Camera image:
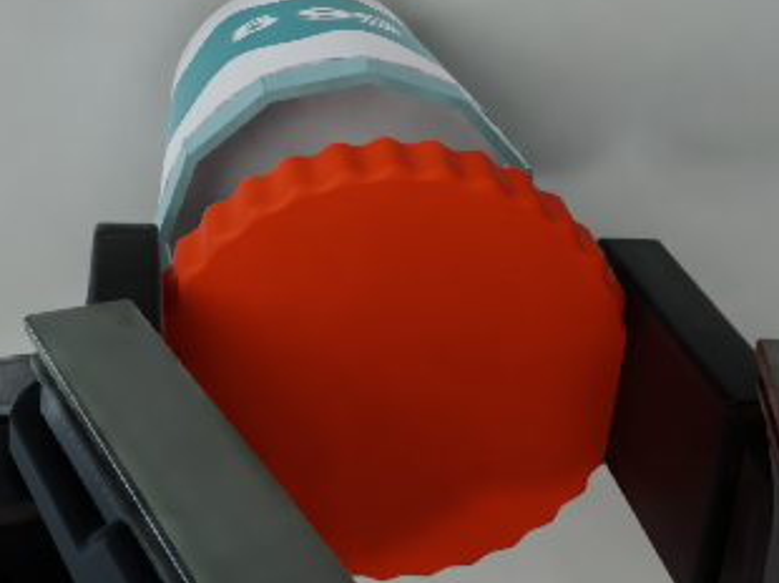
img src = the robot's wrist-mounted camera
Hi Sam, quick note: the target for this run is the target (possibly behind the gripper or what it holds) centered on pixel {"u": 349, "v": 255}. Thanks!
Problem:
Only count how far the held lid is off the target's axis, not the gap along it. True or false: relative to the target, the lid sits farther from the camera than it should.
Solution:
True
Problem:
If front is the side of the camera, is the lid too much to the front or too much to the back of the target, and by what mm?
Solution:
Too much to the back, 4 mm.
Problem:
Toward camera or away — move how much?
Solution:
4 mm toward the camera.
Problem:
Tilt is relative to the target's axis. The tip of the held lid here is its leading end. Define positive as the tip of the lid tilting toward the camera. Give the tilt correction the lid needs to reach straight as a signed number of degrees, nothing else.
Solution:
-2.9
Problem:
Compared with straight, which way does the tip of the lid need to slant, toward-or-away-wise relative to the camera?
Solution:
Away from the camera
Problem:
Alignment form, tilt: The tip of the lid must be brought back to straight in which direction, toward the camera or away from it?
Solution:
The tip must be brought back 2.9° away from the camera.
